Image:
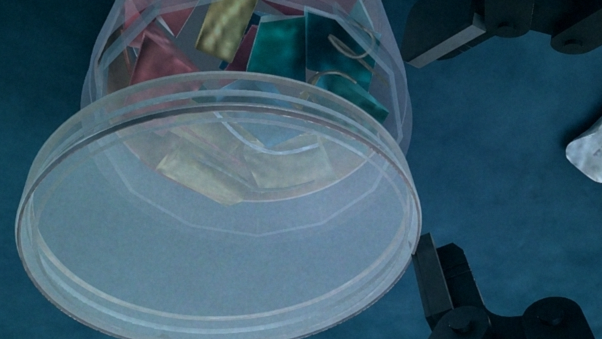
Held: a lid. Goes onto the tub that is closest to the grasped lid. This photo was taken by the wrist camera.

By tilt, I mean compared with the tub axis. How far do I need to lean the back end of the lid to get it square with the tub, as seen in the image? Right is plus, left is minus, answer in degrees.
-4°

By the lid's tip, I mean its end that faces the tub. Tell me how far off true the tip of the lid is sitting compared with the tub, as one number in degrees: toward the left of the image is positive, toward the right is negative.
4°

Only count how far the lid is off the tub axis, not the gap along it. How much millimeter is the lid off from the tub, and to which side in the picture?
4.8 mm to the left

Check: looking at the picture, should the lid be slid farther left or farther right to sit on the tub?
Farther right

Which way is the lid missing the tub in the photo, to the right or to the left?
It's missing it to the left.

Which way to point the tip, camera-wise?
Away from the camera.

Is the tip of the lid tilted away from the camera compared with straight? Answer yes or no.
no

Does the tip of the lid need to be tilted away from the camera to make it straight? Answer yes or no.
yes

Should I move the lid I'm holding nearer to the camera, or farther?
I should move it nearer.

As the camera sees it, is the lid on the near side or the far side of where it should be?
the far side
